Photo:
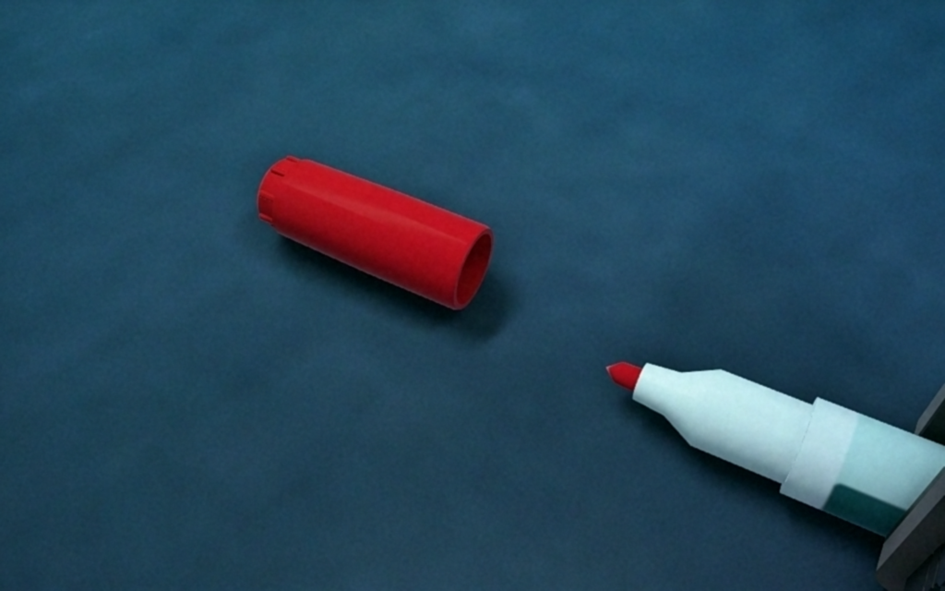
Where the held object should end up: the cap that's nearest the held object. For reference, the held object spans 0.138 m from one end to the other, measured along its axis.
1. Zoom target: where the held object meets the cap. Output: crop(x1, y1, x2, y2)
crop(320, 90, 760, 530)
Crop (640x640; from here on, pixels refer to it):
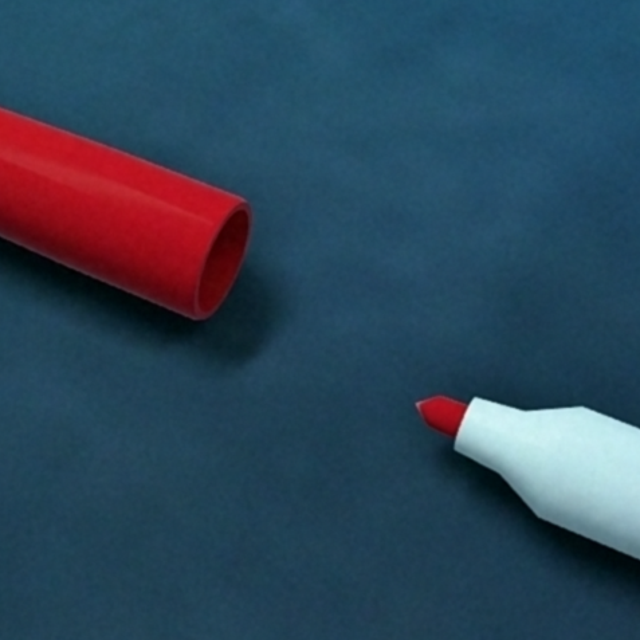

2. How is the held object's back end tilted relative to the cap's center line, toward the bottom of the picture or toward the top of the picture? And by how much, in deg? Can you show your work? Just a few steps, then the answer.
Leading end at [415, 403]
20 mm back along its center line: [573, 466]
If it were straight, that would be at [572, 469]
The difference has a component of 2.3 px toward the top of the picture
At about 8.49 px/mm, that's 2.3 / 8.49 = 0.3 mm
Its back end leans asin(0.3 / 20) = 1° that way, so its leading end points toward the bottom of the picture
Final answer: 1° up

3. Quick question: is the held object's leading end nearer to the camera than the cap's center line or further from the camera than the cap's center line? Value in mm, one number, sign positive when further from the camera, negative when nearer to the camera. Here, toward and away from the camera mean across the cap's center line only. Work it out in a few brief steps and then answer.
Leading end at [415, 403], cap at [223, 261]
Gap along the axis ≈ 30.2 mm
Pushed straight in, it lands at [197, 312]
Its miss has a component of 5.3 px nearer to the camera
Scale that way ≈ 2.28 px/mm
Offset = 5.3 / 2.28 = 2.3 mm
Final answer: -2.3
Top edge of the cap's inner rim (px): [244, 210]
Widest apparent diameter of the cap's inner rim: 110 px
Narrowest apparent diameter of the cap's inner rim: 32 px
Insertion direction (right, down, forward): [-0.89, -0.36, 0.28]
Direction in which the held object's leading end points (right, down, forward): [-0.88, -0.35, 0.31]
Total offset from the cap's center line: 7.8 mm
